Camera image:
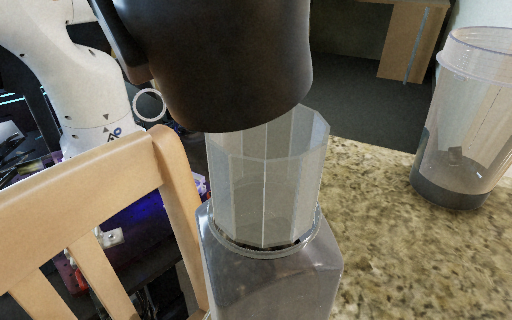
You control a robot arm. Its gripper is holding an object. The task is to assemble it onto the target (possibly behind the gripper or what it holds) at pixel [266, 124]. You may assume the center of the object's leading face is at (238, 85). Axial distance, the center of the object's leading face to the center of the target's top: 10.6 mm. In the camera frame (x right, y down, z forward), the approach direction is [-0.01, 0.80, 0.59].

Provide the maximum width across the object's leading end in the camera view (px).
148
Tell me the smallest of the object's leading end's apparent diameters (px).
75
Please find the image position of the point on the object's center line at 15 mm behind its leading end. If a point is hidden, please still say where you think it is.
(226, 39)
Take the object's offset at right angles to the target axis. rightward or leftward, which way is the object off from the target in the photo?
leftward
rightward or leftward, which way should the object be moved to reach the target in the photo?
rightward
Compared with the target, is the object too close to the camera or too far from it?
Too far
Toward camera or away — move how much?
6 mm toward the camera.
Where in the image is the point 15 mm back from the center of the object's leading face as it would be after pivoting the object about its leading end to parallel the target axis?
(237, 36)
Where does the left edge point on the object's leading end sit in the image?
(170, 98)
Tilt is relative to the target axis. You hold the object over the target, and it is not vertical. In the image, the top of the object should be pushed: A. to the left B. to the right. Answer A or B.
B
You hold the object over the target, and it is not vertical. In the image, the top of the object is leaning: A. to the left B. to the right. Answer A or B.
A
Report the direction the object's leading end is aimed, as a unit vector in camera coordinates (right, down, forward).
[0.20, 0.70, 0.68]
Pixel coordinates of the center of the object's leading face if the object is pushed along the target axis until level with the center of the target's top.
(239, 115)
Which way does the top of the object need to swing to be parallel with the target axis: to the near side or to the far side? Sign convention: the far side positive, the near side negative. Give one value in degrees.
8
